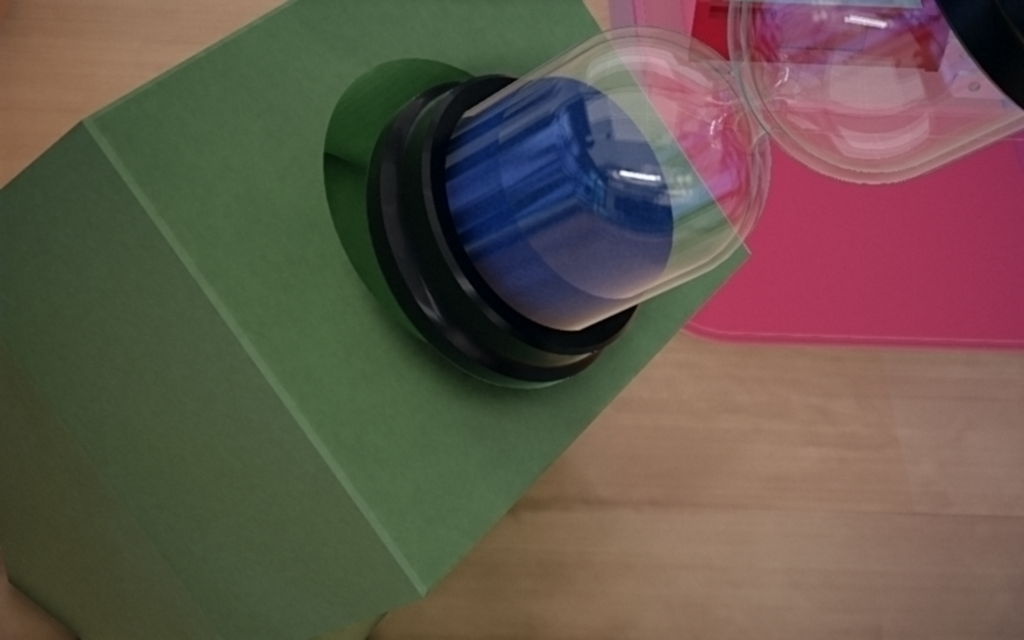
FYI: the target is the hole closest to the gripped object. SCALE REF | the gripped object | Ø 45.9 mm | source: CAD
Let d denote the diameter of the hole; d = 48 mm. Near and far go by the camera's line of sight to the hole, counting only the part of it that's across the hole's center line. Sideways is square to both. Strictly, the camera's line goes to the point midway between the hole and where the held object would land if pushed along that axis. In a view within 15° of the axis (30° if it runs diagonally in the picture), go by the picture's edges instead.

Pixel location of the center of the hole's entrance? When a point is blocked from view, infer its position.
(458, 207)
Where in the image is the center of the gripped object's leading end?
(490, 238)
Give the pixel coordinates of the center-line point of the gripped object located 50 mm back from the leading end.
(745, 103)
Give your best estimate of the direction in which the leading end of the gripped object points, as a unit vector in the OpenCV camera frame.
[-0.65, 0.31, 0.69]
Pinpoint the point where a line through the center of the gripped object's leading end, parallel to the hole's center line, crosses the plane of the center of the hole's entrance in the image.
(468, 251)
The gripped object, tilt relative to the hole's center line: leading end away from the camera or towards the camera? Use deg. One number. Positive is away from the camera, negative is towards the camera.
0
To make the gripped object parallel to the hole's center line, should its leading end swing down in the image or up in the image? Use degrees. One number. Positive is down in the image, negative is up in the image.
1
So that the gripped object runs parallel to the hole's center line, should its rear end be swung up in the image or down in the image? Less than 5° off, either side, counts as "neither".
neither
